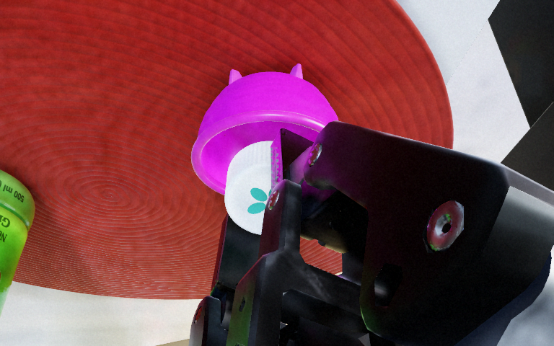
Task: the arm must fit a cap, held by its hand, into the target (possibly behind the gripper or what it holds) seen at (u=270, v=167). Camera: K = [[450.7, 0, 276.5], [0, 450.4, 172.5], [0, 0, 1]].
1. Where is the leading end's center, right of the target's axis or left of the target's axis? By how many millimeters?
0.5 mm left
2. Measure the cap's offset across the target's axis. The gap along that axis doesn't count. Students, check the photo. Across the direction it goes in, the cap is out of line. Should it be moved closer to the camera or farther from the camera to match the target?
Farther
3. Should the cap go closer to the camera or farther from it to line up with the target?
Farther
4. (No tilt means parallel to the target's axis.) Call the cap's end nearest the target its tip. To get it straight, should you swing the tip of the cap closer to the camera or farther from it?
closer
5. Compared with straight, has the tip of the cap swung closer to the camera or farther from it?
farther
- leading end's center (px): (269, 176)
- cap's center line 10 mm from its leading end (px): (269, 192)
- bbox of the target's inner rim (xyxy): [198, 122, 341, 202]
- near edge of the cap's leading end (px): (269, 139)
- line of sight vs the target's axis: 56.1°
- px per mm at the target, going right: 2.6
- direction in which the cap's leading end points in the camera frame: [-0.02, -0.54, 0.84]
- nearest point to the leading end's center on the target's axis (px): (270, 185)
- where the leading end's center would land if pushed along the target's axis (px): (269, 157)
